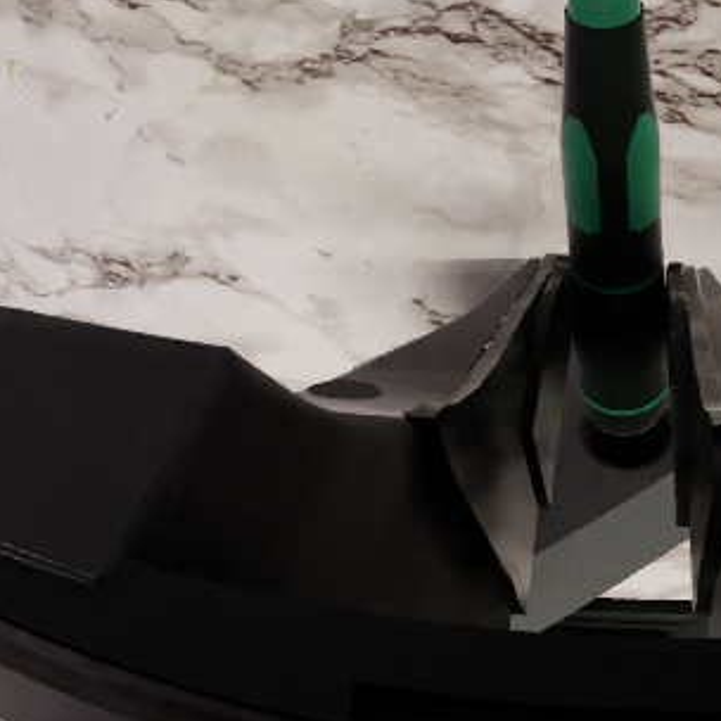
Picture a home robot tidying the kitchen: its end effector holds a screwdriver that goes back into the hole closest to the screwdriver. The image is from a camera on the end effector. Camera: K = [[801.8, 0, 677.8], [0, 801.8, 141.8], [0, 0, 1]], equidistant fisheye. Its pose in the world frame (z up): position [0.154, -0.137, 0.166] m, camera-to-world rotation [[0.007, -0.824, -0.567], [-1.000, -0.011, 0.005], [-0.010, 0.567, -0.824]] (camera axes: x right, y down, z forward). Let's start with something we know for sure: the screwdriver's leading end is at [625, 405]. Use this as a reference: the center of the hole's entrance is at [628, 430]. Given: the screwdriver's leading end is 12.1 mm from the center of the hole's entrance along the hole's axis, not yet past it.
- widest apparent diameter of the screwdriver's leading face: 78 px
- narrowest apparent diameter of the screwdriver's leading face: 65 px
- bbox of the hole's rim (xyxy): [583, 395, 672, 467]
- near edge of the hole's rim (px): [630, 467]
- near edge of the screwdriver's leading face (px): [627, 438]
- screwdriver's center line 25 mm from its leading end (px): [620, 337]
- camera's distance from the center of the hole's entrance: 18.7 cm
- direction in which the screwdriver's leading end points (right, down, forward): [-0.02, 0.77, 0.64]
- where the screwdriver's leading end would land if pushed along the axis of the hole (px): [627, 436]
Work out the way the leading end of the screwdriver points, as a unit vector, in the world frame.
[-1.00, 0.01, -0.09]
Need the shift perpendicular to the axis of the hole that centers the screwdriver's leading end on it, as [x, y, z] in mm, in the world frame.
[0.0, -0.1, -1.7]
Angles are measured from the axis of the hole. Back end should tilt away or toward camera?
away
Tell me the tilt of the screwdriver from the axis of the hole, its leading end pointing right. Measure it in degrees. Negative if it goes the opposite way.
0
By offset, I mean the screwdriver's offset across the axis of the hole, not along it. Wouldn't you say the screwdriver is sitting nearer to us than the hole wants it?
Yes
